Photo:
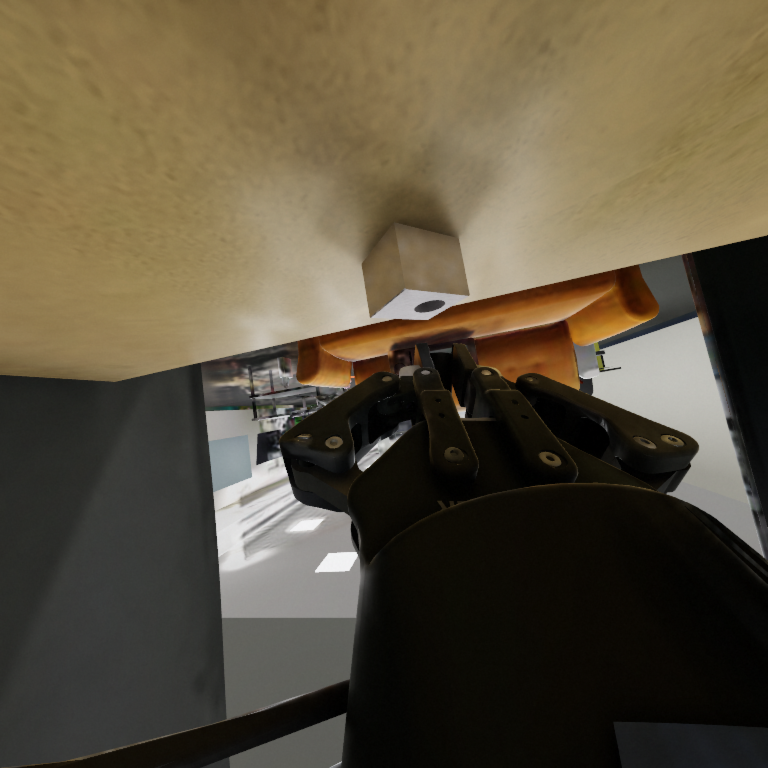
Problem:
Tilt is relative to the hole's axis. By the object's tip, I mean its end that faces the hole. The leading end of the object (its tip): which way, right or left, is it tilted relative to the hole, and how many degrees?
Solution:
Right, 9.8°
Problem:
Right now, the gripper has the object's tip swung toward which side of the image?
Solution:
Right
